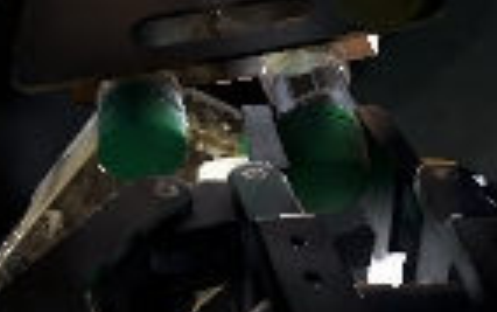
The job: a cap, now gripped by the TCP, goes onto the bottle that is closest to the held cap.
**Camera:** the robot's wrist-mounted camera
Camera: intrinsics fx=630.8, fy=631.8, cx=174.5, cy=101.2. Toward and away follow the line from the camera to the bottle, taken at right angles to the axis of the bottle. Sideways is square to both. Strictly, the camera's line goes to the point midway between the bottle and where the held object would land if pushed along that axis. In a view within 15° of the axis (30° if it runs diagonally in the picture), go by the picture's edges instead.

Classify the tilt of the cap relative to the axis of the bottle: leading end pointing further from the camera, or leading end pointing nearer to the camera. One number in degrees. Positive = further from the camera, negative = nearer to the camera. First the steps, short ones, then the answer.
If it were straight, the cap would be seen about 48° from end-on
It's seen about 53° from end-on
Its tail end leans 53 - 48 = 5° further from the camera, so its leading end points nearer to the camera
Answer: -5
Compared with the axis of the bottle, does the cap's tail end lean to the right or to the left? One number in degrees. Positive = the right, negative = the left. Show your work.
Leading end at (312, 133)
10 mm back along its center line: (317, 164)
If it were straight, that would be at (321, 161)
The difference has a component of 5.0 px to the left
At about 3.99 px/mm, that's 5.0 / 3.99 = 1.3 mm
Its tail end leans asin(1.3 / 10) = 7° that way, so its leading end points to the right
Answer: -7
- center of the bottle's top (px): (319, 116)
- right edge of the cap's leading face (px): (360, 123)
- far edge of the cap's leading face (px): (322, 159)
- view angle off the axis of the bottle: 47°
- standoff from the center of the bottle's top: 5.6 mm
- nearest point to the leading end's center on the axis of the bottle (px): (324, 130)
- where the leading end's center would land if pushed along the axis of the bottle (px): (307, 118)
